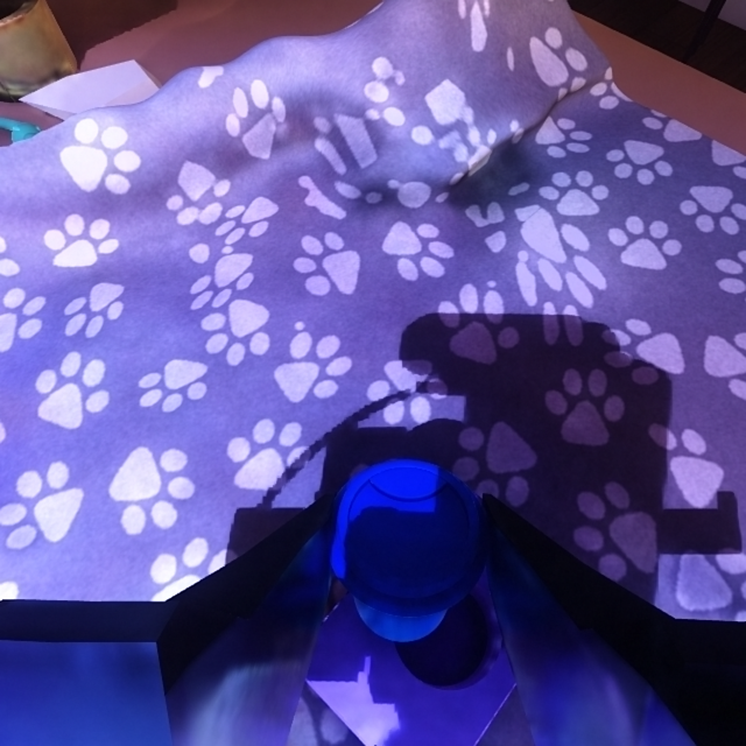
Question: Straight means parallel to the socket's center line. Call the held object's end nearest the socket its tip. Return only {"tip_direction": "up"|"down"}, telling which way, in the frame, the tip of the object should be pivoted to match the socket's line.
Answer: {"tip_direction": "up"}
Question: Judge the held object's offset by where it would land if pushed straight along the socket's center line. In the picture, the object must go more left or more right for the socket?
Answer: More right
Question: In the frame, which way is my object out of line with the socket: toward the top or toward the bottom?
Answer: top
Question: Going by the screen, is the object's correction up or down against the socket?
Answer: The correction is down on the screen.
